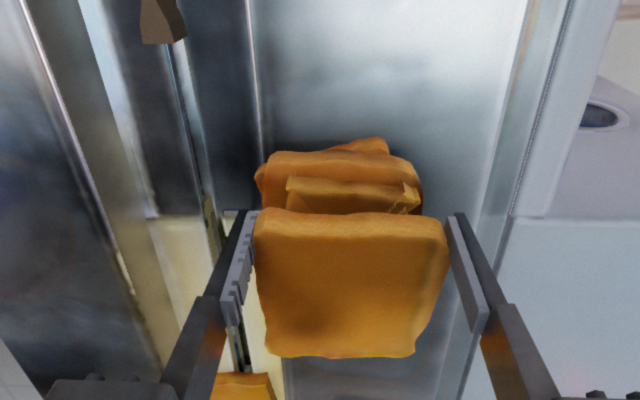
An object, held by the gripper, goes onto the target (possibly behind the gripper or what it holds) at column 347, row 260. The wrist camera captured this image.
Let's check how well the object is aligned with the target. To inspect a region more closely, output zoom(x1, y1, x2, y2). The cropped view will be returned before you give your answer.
zoom(220, 100, 510, 390)
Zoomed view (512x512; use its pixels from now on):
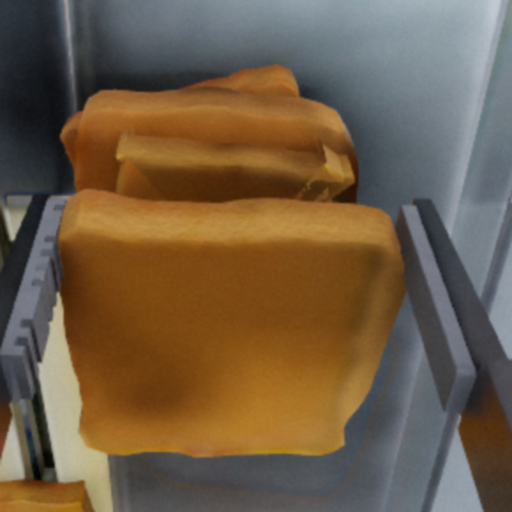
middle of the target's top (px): [225, 284]
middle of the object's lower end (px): [220, 323]
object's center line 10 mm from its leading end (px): [221, 356]
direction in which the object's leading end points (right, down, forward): [0.04, -0.66, 0.75]
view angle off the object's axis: 53°
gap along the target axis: 11 mm
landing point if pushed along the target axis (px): [220, 294]
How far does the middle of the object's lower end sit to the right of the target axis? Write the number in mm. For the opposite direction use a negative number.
-1
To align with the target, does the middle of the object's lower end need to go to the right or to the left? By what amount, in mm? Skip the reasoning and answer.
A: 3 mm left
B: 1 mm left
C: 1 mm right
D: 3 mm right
C
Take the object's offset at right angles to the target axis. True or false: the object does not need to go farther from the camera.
True
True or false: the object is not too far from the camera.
False
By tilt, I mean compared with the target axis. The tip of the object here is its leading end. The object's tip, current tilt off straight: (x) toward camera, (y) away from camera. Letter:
x
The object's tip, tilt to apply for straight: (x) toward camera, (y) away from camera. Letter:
y
